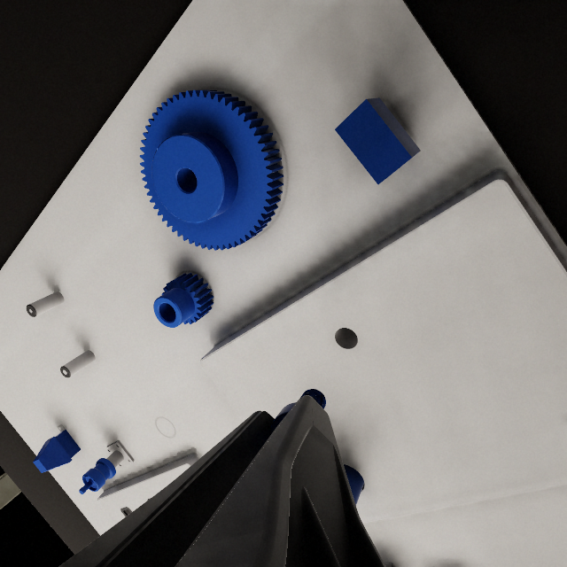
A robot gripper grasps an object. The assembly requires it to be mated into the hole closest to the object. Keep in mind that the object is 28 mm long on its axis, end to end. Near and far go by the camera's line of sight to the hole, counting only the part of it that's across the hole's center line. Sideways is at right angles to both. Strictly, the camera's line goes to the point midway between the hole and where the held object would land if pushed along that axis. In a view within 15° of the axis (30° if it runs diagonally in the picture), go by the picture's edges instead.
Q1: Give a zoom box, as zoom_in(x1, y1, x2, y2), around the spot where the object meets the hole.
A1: zoom_in(290, 280, 430, 420)
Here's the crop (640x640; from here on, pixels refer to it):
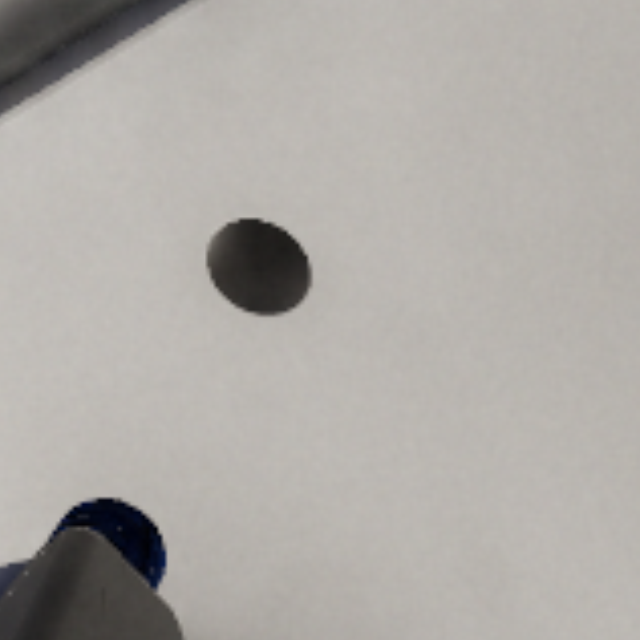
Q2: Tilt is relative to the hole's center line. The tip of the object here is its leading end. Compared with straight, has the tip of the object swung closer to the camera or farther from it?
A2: farther
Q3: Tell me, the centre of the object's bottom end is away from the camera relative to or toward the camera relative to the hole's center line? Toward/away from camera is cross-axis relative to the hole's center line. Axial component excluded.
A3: away
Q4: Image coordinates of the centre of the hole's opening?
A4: (257, 267)
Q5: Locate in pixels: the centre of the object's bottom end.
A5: (109, 553)
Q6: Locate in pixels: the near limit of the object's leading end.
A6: (138, 505)
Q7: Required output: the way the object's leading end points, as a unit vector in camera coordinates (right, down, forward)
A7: [0.25, -0.07, 0.96]
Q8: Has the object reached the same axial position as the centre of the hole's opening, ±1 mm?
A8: no
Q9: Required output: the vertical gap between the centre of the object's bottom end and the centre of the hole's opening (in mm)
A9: 36
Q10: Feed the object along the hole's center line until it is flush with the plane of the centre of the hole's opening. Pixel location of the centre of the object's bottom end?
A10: (261, 302)
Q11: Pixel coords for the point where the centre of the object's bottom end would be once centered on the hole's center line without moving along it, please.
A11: (104, 513)
